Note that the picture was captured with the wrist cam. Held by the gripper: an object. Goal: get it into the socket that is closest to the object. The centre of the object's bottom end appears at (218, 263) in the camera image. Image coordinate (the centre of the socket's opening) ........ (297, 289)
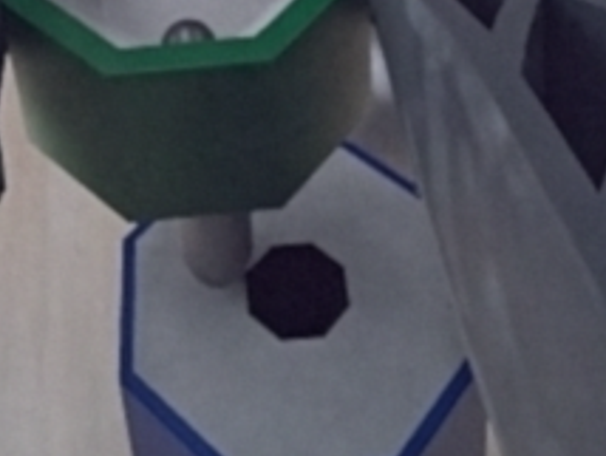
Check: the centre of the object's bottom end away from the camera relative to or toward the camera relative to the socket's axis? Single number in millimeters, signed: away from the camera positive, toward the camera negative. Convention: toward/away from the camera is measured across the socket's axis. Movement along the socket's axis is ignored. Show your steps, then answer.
Leading end at (218, 263), socket at (297, 289)
Gap along the axis ≈ 1.3 mm
Pushed straight in, it lands at (219, 272)
Its miss has a component of 23.9 px away from the camera
Scale that way ≈ 9.24 px/mm
Offset = 23.9 / 9.24 = 2.6 mm
Answer: +2.6
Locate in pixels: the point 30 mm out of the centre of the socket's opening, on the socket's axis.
(284, 78)
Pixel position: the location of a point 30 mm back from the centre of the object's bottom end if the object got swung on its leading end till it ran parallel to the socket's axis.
(196, 52)
